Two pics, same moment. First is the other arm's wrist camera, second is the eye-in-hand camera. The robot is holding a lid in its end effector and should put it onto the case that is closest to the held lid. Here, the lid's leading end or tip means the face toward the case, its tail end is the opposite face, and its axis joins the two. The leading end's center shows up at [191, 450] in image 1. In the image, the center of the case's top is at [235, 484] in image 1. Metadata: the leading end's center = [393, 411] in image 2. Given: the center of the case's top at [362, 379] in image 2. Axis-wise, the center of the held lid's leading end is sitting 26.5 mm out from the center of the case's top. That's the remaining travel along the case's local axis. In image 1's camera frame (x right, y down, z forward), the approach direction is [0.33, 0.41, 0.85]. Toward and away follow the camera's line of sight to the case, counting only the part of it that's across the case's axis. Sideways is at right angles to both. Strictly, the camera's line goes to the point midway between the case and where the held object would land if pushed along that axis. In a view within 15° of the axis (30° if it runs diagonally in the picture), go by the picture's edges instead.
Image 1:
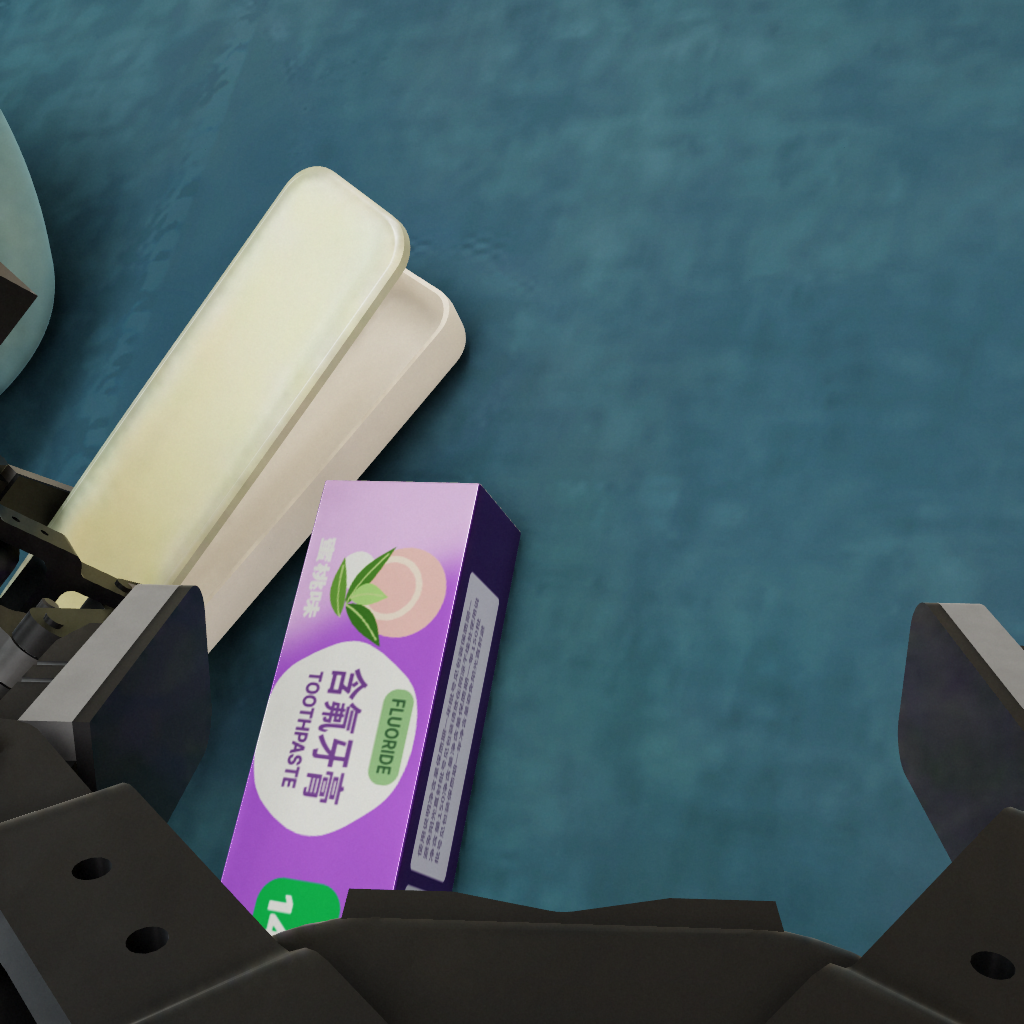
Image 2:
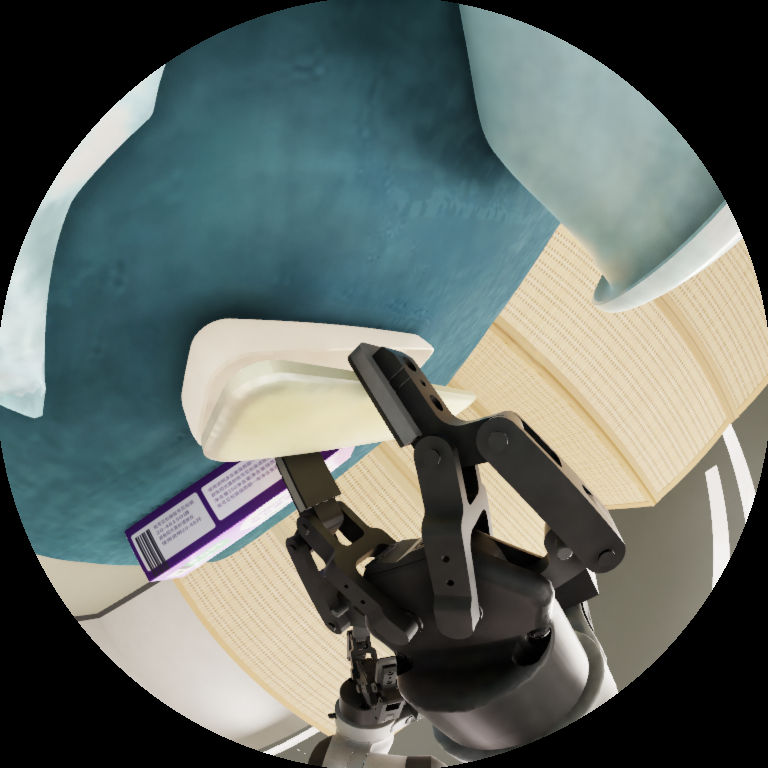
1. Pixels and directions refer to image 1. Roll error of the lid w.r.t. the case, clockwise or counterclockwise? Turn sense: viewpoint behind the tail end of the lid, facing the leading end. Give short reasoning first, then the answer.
Across its leading end, its midline runs from [22, 689] to [370, 199]
Matched to the case, that would run from [30, 698] to [359, 192]
So it's rolled about 3° clockwise
=> clockwise

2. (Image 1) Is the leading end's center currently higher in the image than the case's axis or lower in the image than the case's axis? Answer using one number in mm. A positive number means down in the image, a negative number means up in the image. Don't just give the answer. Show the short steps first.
Leading end at [191, 450], case at [235, 484]
Gap along the axis ≈ 26.5 mm
Pushed straight on, it lands at [234, 485]
Its miss has a component of 0.7 px down in the image
Scale that way ≈ 2.93 px/mm
Offset = 0.7 / 2.93 = 0.2 mm
=> +0.2

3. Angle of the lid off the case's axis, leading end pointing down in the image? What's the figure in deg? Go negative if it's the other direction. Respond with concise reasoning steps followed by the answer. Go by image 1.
Leading end at [191, 450]
10 mm back along its center line: [172, 443]
If it were straight, that would be at [174, 436]
The difference has a component of 6.9 px down in the image
At about 3.17 px/mm, that's 6.9 / 3.17 = 2.2 mm
Its tail end leans asin(2.2 / 10) = 13° that way, so its leading end points up in the image
=> -13
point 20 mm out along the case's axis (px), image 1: [203, 458]
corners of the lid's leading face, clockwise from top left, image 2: [244, 348], [476, 391], [429, 426], [193, 451]
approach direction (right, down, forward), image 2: [-0.67, -0.69, 0.27]
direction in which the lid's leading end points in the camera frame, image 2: [-0.47, -0.79, 0.39]
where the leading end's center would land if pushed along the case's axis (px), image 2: [362, 379]
